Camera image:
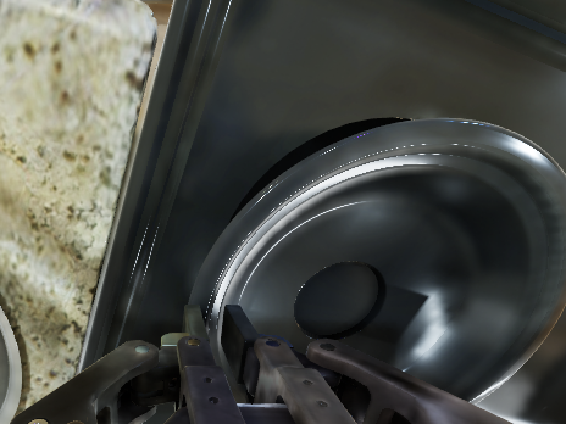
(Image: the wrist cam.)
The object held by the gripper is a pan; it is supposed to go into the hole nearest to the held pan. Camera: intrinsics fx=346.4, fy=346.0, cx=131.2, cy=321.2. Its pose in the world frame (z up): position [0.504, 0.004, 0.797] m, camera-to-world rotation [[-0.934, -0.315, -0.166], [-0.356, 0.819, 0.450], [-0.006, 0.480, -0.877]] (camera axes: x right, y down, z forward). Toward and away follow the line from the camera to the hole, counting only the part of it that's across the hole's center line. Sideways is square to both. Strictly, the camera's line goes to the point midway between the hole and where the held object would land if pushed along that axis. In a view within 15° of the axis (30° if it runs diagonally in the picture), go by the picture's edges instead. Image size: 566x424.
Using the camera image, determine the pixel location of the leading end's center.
(334, 299)
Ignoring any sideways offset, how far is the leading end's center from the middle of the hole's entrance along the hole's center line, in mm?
26.1 mm
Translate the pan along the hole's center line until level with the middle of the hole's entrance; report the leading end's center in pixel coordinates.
(314, 282)
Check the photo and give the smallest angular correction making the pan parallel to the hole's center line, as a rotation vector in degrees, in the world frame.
[-1, 1, 0]
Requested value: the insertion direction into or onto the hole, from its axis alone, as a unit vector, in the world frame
[0.00, 0.00, -1.00]
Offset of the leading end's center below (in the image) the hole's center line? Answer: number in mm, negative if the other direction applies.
16.5
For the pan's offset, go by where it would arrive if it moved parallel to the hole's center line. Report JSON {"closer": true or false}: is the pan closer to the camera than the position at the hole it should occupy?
{"closer": true}
